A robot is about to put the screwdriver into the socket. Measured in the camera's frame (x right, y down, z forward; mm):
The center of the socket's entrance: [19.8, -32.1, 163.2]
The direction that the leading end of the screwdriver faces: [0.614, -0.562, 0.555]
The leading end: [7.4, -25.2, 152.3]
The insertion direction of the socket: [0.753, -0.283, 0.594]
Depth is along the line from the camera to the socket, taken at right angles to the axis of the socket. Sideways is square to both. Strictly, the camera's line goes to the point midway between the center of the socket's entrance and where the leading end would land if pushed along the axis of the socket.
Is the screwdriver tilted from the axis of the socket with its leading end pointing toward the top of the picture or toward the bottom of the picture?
up
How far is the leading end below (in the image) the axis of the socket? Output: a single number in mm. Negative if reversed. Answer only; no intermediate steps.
1.9
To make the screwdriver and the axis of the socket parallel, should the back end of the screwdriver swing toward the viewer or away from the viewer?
away
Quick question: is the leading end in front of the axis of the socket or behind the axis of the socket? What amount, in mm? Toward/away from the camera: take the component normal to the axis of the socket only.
in front, 0.8 mm
